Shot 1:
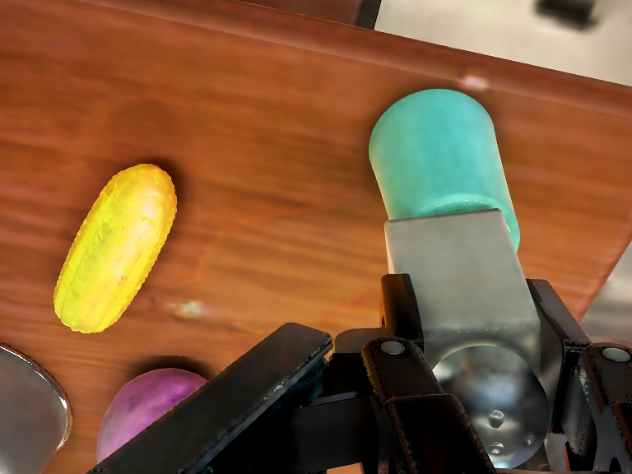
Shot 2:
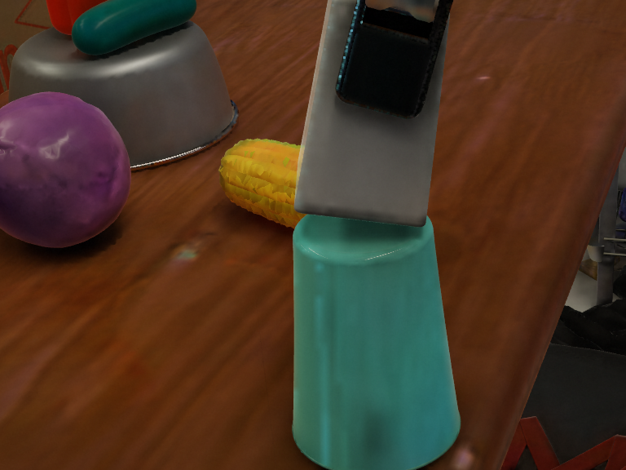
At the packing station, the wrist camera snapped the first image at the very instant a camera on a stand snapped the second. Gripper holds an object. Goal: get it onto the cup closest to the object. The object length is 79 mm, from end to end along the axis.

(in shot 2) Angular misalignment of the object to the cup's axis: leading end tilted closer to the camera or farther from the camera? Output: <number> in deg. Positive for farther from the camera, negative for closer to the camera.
-1

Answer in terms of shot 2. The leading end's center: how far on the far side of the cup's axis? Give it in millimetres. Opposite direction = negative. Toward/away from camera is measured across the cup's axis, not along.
6

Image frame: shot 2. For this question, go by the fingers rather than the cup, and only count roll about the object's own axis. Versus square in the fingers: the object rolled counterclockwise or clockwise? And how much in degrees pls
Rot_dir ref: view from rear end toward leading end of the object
8° counterclockwise

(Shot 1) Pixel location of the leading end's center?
[445, 264]

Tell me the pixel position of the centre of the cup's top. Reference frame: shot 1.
[459, 247]

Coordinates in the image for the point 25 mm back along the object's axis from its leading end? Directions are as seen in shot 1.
[456, 306]

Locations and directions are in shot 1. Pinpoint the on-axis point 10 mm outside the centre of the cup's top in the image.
[465, 267]

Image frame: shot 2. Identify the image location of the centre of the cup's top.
[362, 225]

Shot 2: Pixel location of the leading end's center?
[358, 194]

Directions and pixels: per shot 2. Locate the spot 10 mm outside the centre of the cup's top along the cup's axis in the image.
[359, 191]

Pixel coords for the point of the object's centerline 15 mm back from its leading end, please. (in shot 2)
[366, 144]

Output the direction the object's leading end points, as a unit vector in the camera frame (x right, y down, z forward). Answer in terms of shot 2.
[-0.12, 0.89, 0.44]

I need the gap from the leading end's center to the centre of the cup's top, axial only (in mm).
7

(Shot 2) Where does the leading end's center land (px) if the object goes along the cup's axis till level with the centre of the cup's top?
[359, 216]

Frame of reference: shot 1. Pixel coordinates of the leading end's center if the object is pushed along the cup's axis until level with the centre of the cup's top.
[442, 251]
